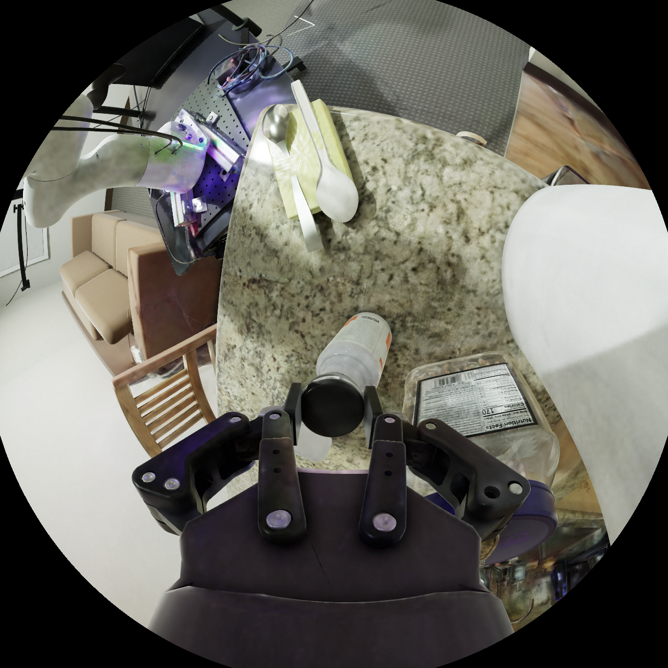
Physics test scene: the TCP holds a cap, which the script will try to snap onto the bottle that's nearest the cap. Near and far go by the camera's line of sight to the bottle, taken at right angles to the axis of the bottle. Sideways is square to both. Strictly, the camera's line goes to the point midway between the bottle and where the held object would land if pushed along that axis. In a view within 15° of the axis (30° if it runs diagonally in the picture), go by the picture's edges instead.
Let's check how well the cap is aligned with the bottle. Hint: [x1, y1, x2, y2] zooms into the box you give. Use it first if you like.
[290, 340, 390, 440]
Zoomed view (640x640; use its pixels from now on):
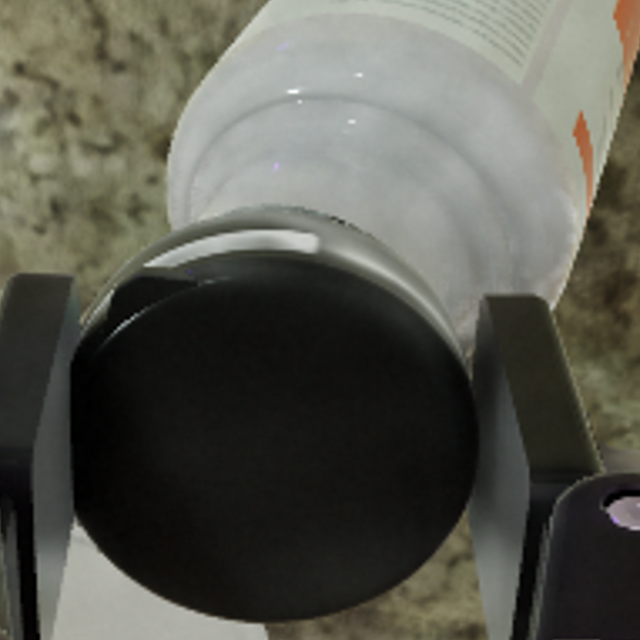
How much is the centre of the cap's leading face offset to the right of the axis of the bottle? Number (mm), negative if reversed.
0
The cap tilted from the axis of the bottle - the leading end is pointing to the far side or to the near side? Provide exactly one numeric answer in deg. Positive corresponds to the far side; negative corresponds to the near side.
18.2
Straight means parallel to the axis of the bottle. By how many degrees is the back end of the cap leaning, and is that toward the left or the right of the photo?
11.8°, toward the right.
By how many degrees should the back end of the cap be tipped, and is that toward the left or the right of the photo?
11.8°, toward the left.
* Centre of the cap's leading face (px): [269, 391]
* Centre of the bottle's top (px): [300, 332]
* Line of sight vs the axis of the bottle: 40.9°
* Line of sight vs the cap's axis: 27.6°
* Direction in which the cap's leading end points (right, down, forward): [0.02, -0.20, 0.98]
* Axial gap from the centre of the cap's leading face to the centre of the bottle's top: 10 mm
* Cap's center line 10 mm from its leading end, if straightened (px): [234, 452]
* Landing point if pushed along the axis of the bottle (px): [300, 336]
